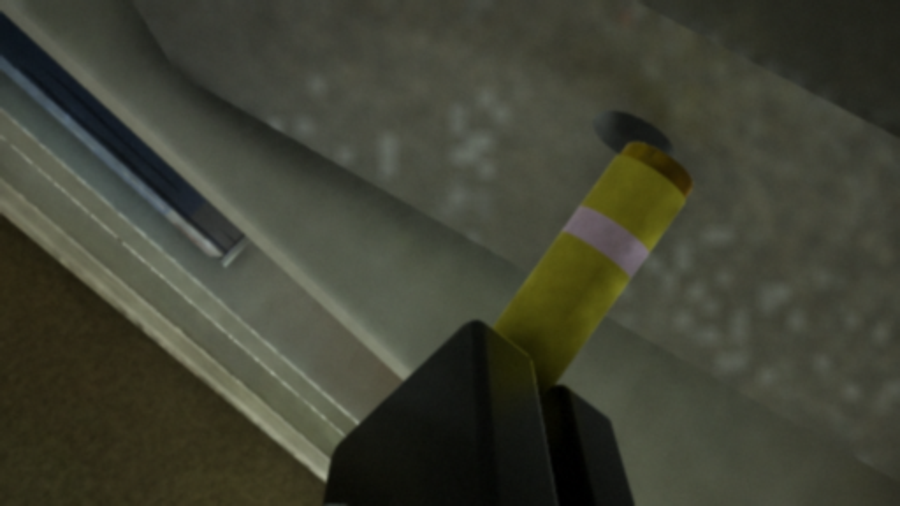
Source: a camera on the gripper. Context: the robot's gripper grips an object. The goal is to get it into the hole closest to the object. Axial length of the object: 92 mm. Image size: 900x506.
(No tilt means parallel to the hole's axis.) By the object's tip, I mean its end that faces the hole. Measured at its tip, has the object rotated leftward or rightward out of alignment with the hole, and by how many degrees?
Rightward, 7°
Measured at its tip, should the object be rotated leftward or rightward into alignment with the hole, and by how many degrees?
Leftward, 7°
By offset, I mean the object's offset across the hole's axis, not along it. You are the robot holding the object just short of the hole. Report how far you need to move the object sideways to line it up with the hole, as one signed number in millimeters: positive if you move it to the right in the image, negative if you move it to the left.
-3.8 mm
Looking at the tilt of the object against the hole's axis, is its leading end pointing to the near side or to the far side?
near side
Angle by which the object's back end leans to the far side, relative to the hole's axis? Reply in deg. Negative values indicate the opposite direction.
11
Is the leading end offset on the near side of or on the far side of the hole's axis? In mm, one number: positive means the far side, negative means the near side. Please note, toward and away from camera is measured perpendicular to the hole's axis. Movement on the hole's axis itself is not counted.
-6.6
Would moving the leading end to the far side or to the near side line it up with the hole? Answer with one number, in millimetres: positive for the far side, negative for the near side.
6.6
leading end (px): (662, 162)
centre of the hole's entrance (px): (632, 138)
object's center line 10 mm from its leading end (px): (602, 245)
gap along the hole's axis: 4.4 mm
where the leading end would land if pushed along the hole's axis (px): (681, 127)
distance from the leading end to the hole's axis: 7.6 mm
